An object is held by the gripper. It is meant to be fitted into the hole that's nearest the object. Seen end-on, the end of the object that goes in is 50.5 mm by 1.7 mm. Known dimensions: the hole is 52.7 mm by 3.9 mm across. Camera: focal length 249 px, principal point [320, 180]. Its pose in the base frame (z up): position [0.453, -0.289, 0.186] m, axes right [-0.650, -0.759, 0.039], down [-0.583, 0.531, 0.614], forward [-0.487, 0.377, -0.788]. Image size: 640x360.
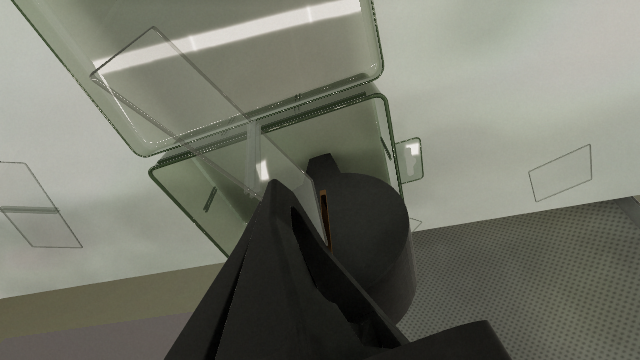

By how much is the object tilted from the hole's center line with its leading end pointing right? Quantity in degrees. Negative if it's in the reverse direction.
16.9

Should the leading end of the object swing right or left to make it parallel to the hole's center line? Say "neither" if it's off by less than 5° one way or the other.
left

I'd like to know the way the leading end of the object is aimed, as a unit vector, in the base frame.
[-0.98, 0.12, -0.16]

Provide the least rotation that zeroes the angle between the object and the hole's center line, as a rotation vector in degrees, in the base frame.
[3, 8, -15]

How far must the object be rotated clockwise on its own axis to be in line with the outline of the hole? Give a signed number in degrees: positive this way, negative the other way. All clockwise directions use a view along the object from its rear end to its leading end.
4.4

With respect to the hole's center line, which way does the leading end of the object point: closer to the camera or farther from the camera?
farther

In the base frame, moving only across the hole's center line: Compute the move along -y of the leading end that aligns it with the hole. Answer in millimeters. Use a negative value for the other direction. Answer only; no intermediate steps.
0.2

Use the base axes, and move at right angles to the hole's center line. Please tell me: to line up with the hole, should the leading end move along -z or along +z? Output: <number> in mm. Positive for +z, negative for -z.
0.1

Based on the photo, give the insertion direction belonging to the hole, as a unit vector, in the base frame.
[-0.92, 0.38, 0.00]

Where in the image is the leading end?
[318, 209]

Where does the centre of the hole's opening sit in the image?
[325, 223]

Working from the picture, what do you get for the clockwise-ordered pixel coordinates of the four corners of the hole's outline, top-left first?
[320, 195], [325, 194], [332, 259], [325, 260]

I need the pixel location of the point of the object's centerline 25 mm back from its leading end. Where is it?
[293, 187]

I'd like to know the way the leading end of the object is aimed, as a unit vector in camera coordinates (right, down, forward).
[0.54, 0.54, 0.65]

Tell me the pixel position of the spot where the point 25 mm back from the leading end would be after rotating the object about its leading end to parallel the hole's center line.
[303, 177]

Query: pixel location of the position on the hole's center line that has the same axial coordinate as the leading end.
[319, 209]

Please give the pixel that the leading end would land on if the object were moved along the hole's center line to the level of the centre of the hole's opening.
[325, 223]
